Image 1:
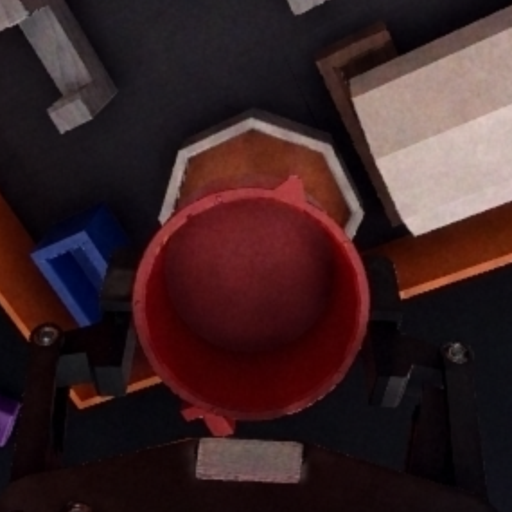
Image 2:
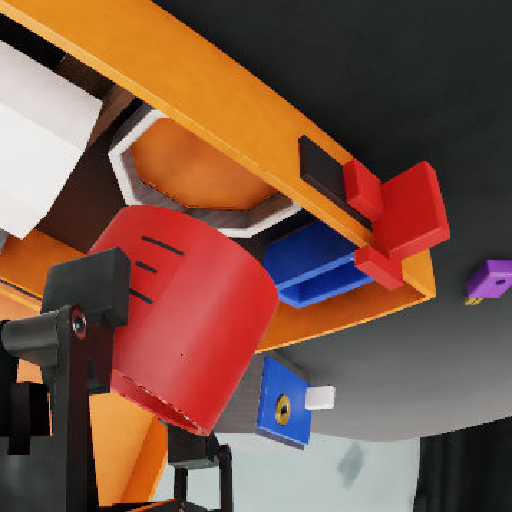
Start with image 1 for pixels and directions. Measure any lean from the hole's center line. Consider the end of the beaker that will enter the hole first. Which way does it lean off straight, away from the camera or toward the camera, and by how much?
Away from the camera, 20°

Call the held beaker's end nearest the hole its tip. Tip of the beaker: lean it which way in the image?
Right
